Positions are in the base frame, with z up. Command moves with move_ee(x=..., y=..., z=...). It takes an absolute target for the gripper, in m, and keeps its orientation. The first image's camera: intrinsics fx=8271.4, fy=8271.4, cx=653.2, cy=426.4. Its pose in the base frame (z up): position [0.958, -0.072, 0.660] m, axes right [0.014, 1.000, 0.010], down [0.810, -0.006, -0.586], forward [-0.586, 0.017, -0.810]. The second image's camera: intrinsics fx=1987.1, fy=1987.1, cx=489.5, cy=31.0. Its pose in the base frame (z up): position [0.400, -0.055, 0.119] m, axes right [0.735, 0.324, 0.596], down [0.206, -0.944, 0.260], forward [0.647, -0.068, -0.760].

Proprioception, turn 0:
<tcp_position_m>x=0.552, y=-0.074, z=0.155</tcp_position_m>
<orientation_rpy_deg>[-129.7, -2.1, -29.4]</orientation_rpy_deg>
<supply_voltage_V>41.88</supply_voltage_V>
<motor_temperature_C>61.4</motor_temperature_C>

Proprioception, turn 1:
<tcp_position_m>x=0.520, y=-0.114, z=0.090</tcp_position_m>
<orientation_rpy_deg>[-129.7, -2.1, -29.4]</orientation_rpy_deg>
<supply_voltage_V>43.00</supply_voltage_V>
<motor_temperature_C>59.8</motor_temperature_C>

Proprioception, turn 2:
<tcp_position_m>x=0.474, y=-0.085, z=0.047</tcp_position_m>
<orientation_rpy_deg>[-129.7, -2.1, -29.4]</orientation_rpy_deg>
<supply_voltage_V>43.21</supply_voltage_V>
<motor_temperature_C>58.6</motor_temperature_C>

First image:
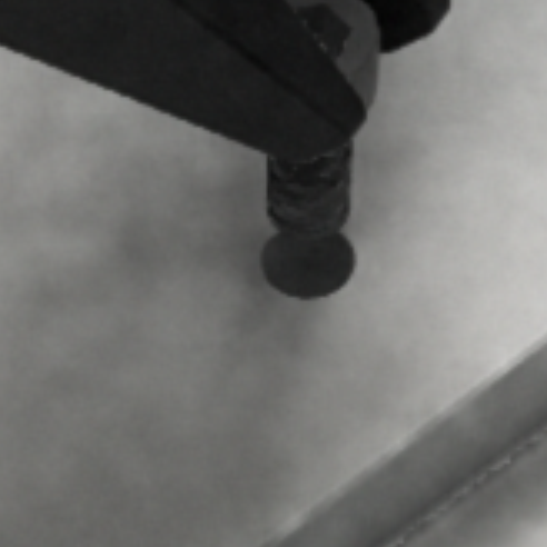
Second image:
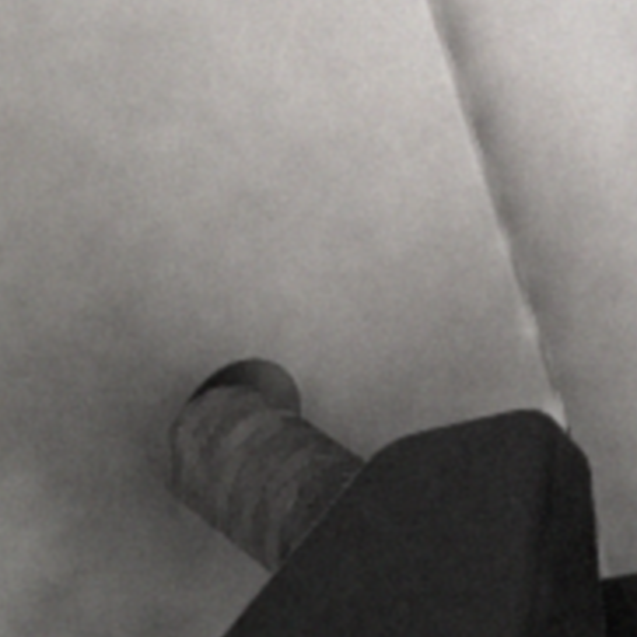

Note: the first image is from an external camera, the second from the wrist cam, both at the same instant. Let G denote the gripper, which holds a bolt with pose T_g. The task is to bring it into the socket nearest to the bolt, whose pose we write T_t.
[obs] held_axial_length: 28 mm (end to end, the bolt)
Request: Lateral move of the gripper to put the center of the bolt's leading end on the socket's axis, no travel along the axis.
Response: move_ee(x=0.478, y=-0.085, z=0.047)

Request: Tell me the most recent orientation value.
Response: [-129.7, -2.1, -29.4]

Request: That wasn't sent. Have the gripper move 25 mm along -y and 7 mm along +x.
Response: move_ee(x=0.481, y=-0.110, z=0.047)
